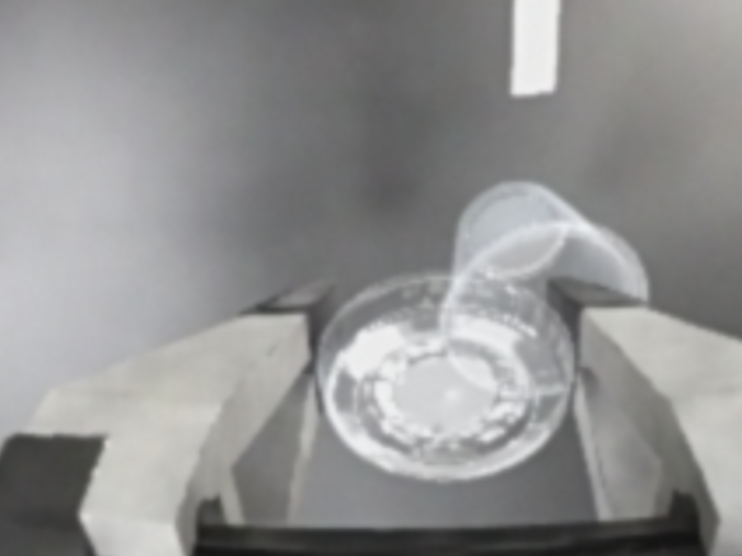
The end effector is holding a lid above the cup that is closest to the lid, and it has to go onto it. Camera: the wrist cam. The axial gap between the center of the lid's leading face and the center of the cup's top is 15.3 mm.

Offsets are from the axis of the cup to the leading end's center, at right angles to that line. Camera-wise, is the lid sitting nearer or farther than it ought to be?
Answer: nearer

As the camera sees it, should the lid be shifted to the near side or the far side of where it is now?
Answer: the far side

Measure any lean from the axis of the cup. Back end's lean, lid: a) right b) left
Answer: b

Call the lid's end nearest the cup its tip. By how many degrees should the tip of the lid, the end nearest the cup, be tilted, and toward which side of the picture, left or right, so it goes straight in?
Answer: 7° to the left
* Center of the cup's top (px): [547, 317]
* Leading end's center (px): [445, 375]
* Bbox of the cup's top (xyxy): [438, 222, 649, 399]
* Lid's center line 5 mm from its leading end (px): [446, 393]
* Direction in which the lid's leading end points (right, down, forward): [-0.02, -0.51, 0.86]
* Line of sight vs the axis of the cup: 38°
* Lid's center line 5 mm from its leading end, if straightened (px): [449, 392]
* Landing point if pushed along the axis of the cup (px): [436, 326]
